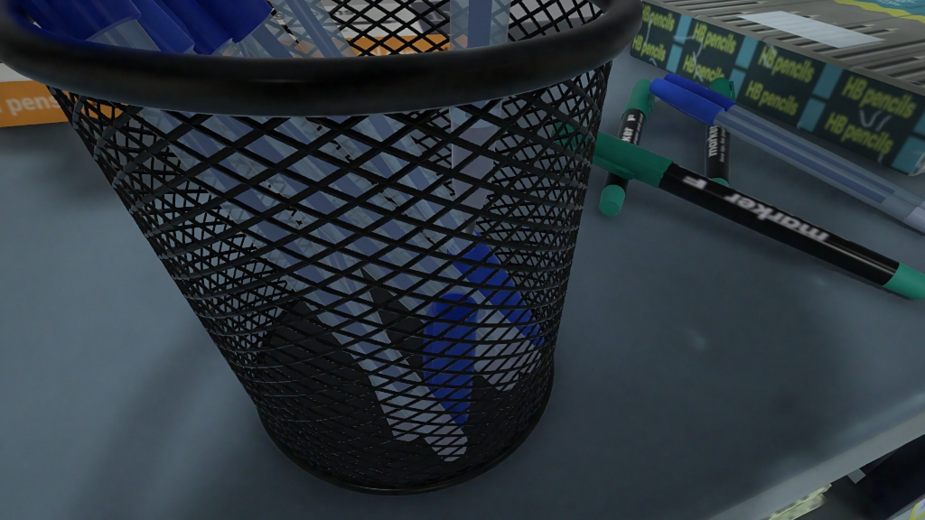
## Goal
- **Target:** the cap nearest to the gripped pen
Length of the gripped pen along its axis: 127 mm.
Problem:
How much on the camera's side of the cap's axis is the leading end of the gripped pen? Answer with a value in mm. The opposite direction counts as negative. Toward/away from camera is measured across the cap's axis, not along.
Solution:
-2.3
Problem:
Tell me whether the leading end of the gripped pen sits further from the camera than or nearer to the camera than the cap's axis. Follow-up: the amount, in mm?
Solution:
further, 2.3 mm
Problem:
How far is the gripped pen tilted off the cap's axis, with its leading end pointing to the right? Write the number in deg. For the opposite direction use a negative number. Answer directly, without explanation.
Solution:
0.1
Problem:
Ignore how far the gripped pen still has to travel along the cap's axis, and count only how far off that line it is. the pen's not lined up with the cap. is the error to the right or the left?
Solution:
to the right
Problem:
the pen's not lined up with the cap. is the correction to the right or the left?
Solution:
to the left
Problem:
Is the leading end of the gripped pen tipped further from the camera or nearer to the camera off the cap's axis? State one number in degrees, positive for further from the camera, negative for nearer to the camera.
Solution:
6.0
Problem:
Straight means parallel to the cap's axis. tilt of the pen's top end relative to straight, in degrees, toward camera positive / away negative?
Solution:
+6.0°
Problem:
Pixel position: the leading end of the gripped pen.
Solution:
(468, 239)
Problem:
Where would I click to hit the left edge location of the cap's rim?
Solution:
(435, 306)
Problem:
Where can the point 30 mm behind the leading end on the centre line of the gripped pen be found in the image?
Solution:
(476, 81)
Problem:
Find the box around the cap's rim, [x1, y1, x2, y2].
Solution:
[435, 293, 473, 320]
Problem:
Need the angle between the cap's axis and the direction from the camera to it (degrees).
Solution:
45.3°
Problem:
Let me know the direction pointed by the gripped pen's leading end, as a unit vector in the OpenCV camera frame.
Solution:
[-0.03, 0.70, 0.71]
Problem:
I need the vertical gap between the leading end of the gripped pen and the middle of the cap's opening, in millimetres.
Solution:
15.0 mm
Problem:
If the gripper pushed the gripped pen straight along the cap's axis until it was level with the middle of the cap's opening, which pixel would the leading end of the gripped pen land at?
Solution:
(466, 299)
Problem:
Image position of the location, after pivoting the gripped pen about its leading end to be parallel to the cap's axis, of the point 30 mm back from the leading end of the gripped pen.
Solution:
(476, 73)
